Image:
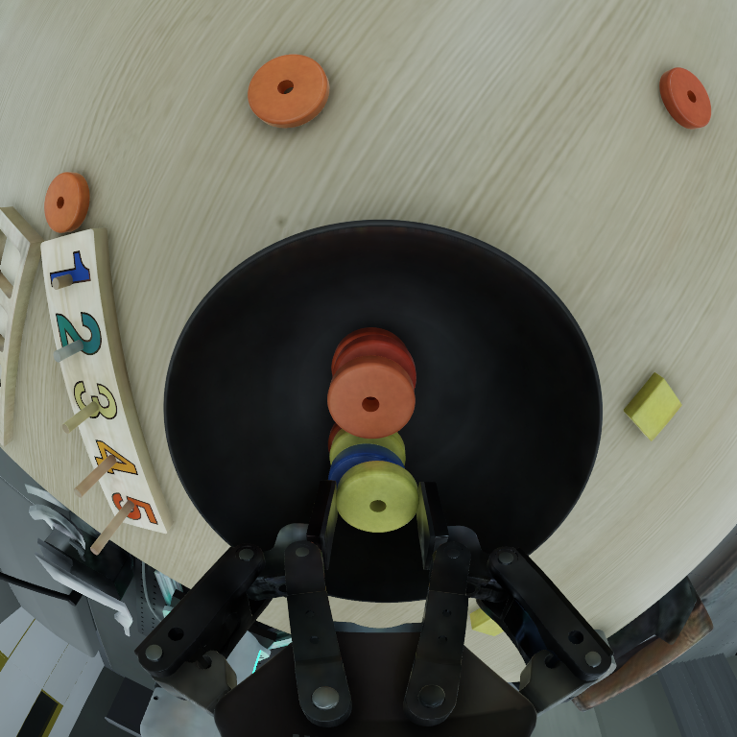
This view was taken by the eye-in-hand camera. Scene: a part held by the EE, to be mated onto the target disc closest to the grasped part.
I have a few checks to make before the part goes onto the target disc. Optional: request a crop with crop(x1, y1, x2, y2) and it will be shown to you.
crop(280, 390, 450, 560)
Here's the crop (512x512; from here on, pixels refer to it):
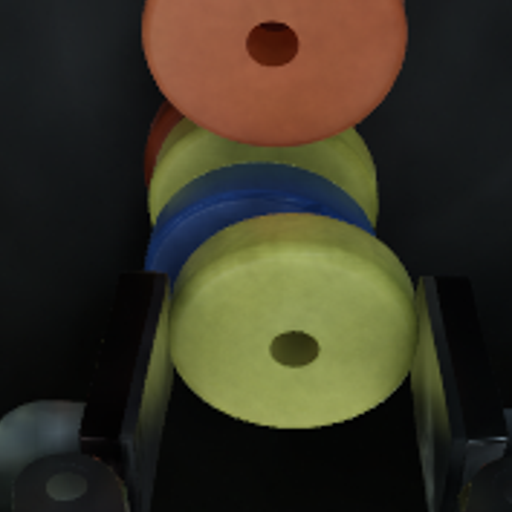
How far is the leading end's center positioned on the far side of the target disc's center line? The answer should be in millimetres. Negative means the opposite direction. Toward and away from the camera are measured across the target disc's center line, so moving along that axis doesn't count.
-1.8
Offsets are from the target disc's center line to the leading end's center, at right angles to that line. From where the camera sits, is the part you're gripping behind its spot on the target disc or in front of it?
In front
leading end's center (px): (293, 304)
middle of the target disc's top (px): (260, 290)
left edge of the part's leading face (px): (173, 296)
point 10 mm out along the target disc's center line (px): (256, 332)
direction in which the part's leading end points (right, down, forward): [0.03, -0.35, 0.94]
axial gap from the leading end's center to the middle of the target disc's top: 5.0 mm
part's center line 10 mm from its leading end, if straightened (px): (291, 348)
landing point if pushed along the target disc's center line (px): (294, 284)
